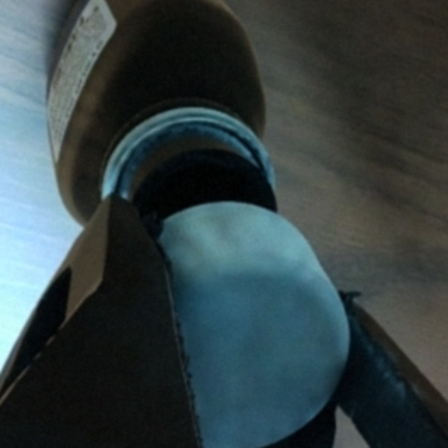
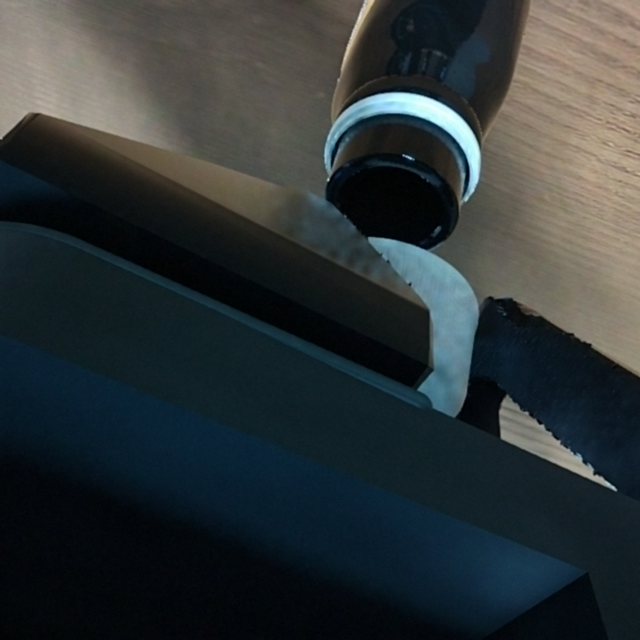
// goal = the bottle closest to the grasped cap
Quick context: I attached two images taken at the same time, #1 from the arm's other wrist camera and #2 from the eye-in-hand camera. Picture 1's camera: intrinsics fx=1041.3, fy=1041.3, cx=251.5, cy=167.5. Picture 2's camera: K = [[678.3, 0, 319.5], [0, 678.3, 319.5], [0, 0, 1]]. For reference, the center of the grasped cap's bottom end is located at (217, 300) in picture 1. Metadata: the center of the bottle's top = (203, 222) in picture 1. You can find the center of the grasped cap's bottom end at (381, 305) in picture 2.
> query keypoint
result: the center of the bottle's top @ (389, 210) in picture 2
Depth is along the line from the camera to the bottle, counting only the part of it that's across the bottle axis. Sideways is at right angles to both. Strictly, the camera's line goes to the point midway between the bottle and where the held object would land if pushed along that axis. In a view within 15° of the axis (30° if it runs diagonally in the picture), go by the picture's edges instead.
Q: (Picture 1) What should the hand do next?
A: Shift the grasped cap 2.8 mm right. Then slide it straight on.
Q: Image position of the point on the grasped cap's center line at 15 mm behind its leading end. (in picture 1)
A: (241, 356)
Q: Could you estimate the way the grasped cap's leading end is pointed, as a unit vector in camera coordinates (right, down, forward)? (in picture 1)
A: [-0.23, -0.35, 0.91]
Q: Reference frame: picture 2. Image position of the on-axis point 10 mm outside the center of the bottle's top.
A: (380, 250)
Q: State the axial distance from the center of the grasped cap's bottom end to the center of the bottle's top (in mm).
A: 23.2 mm
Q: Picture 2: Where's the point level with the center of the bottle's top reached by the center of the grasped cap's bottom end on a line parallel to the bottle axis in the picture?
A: (403, 205)
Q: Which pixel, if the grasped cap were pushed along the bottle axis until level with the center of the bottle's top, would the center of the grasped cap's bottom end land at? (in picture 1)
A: (188, 232)
